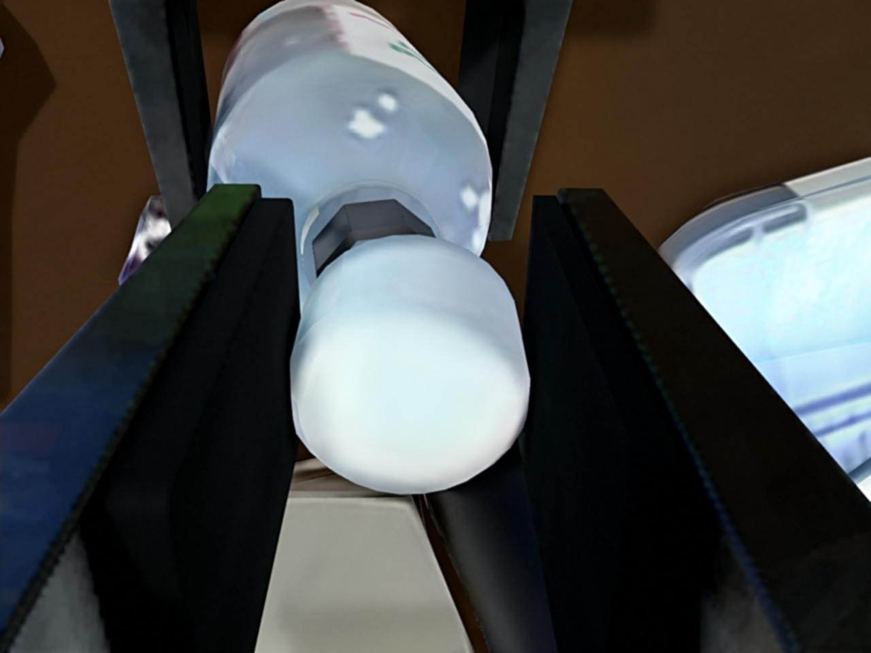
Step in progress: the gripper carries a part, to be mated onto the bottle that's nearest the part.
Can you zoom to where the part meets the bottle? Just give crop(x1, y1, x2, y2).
crop(140, 40, 590, 490)
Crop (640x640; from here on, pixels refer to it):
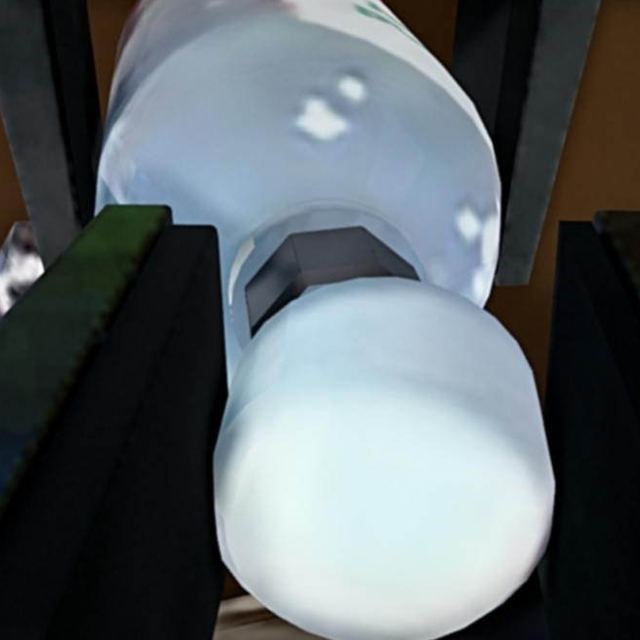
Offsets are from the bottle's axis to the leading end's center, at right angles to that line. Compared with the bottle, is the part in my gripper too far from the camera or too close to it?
It's too close to the camera.
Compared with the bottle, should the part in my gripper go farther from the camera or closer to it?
It should go farther from the camera.
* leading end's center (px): [383, 418]
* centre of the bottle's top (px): [346, 353]
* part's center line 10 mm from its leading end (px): [381, 500]
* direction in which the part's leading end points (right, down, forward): [-0.01, -0.51, 0.86]
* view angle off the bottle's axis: 27.4°
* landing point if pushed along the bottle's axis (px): [343, 303]
